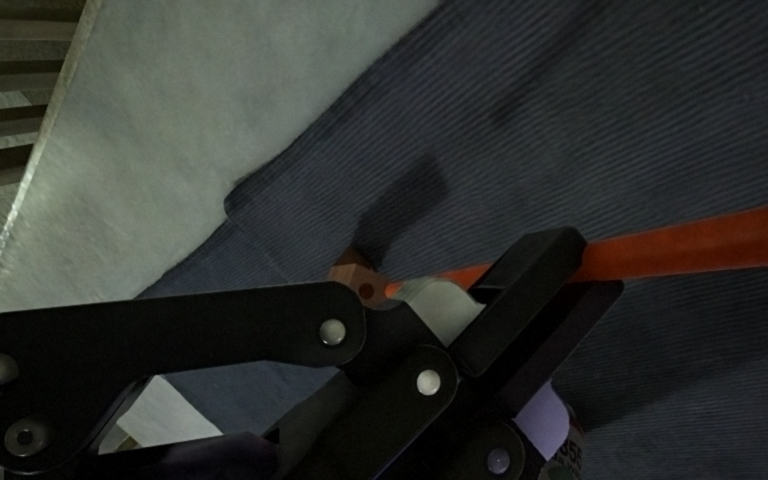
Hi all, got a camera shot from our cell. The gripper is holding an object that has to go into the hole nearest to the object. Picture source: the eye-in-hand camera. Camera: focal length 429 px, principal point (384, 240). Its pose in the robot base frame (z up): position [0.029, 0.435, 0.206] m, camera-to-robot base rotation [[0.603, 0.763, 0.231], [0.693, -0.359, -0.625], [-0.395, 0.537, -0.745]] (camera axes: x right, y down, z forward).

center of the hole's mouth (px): (366, 291)
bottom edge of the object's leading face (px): (392, 300)
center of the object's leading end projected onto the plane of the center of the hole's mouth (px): (366, 291)
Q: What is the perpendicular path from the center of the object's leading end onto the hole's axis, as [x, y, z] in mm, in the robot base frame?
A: [-0.2, 0.1, -0.2]
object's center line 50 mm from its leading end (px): (434, 285)
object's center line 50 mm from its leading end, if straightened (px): (455, 292)
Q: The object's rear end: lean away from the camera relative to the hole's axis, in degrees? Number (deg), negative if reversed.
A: -10
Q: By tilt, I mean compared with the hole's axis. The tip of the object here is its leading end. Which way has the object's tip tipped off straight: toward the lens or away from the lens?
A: Away from the lens, by 10°.
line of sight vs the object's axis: 19°
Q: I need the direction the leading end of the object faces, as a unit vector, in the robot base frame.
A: [0.16, -0.85, -0.50]
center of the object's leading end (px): (392, 292)
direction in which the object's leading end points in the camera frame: [-0.30, 0.16, 0.94]
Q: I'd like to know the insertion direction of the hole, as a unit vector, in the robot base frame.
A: [0.00, -0.91, -0.42]
